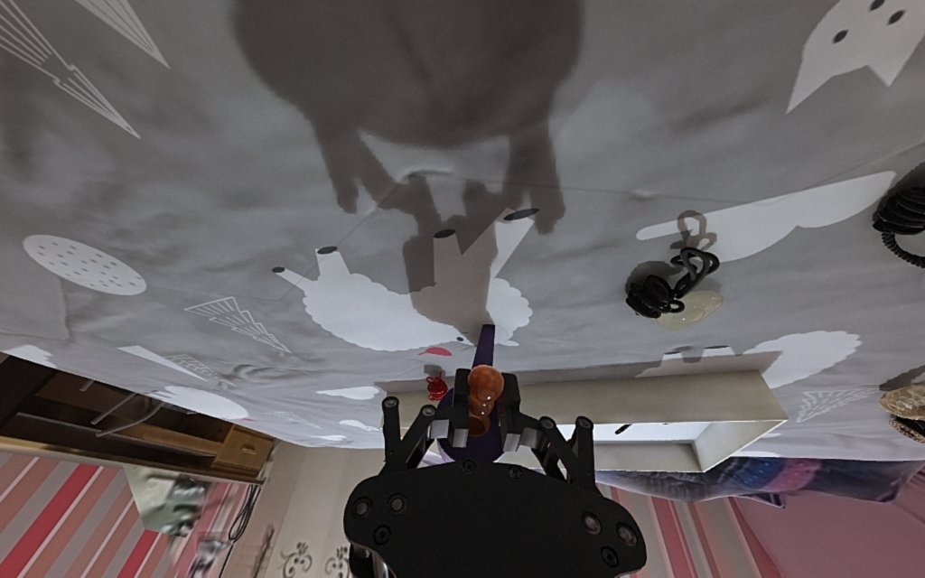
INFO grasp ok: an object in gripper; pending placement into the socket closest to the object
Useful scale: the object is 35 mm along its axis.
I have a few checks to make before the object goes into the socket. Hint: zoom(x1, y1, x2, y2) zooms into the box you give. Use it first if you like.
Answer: zoom(410, 350, 520, 460)
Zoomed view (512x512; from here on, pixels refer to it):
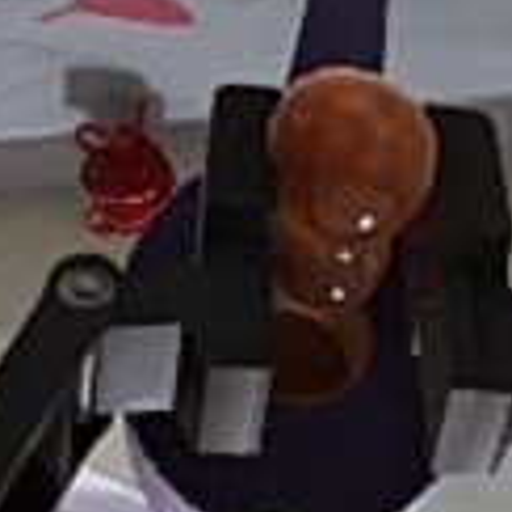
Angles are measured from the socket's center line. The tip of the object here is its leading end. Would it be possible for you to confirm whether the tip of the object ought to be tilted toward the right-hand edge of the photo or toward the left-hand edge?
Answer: It ought to be tilted toward the right-hand edge.
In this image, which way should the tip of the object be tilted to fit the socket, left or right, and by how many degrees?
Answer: Right, 2 degrees
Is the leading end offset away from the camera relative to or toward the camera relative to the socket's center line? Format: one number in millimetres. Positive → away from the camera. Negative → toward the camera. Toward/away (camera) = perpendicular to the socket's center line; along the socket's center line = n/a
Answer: 2.5
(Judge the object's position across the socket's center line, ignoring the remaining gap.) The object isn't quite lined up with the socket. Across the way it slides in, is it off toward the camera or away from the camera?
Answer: away
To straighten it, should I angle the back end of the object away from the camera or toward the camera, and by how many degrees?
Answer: Toward the camera, 18 degrees
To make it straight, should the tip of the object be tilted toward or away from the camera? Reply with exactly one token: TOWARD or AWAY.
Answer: AWAY
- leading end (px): (306, 302)
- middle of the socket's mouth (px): (296, 327)
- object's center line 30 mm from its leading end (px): (354, 135)
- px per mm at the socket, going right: 8.6
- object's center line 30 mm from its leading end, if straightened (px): (325, 214)
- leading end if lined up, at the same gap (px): (297, 323)
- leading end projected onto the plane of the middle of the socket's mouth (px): (305, 306)
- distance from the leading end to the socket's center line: 2.6 mm
